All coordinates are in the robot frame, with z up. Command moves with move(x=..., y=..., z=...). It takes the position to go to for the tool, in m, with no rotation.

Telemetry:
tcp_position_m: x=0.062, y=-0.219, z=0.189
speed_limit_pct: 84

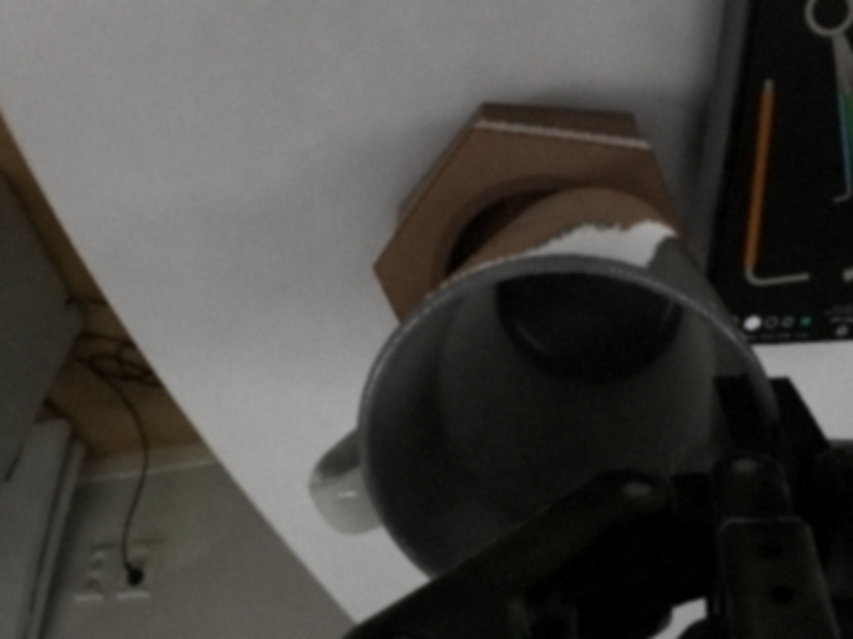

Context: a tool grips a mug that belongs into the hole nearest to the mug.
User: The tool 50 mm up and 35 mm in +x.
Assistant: move(x=0.097, y=-0.219, z=0.239)
